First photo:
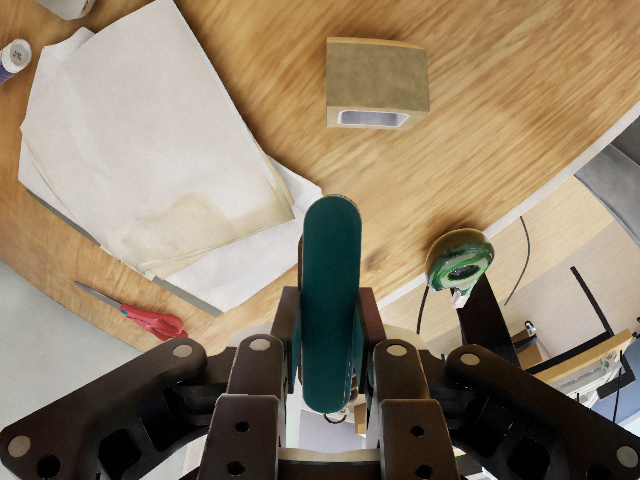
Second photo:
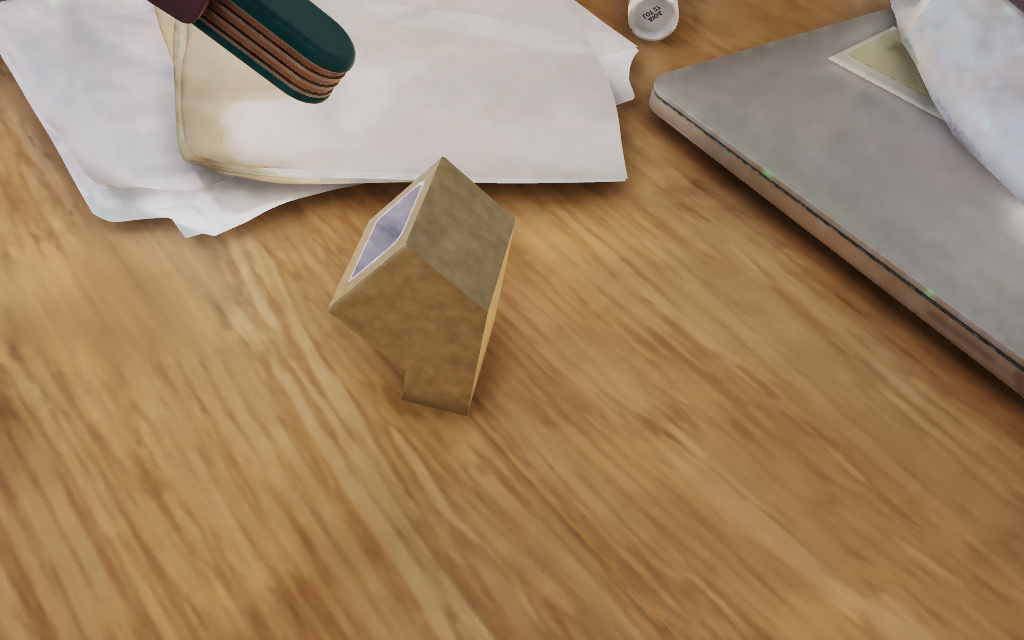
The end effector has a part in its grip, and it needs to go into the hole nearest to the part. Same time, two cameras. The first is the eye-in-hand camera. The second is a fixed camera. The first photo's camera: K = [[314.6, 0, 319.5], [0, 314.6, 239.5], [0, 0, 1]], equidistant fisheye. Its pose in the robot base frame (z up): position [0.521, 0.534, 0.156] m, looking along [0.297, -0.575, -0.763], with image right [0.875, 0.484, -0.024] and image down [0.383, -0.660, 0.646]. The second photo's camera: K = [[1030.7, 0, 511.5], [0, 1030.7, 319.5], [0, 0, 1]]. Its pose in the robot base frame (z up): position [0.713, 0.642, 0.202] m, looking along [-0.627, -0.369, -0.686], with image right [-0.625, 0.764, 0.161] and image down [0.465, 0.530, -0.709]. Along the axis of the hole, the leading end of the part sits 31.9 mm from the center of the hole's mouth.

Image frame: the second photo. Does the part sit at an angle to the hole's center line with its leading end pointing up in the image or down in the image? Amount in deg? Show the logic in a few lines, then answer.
Leading end at (341, 80)
20 mm back along its center line: (273, 27)
If it were straight, that would be at (276, 23)
The difference has a component of 4.9 px down in the image
At about 4.17 px/mm, that's 4.9 / 4.17 = 1.2 mm
Its rear end leans asin(1.2 / 20) = 3° that way, so its leading end points up in the image
So: 3 degrees up
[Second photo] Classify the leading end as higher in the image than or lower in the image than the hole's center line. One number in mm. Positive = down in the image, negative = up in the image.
-21.2
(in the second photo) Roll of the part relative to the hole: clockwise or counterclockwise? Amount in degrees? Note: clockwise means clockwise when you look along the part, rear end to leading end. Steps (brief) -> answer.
Across its leading end, its midline runs from (326, 100) to (358, 59)
Matched to the hole, that would run from (326, 98) to (357, 60)
So it's rolled about 5° counterclockwise
So: 5 degrees counterclockwise
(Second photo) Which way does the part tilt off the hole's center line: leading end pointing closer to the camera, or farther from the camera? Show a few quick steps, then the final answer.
If it were straight, the part would be seen about 84° from end-on
It's seen about 87° from end-on
Its rear end leans 87 - 84 = 3° farther from the camera, so its leading end points closer to the camera
So: Closer
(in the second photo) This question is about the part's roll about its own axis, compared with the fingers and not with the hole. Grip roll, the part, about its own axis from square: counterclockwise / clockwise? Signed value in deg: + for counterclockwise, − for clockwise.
+5
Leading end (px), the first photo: (334, 194)
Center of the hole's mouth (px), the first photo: (372, 118)
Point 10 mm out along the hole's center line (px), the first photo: (372, 142)
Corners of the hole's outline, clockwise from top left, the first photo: (342, 110), (408, 114), (397, 126), (339, 123)
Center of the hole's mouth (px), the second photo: (387, 229)
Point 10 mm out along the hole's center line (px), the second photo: (357, 204)
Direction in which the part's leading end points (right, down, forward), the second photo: [0.77, 0.56, 0.32]
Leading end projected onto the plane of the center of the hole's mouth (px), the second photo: (438, 163)
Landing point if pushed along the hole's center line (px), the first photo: (335, 106)
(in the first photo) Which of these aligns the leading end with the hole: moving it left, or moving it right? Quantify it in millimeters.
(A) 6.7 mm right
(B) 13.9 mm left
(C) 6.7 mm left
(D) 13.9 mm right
D
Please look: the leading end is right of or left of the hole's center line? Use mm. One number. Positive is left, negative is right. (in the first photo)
+13.9
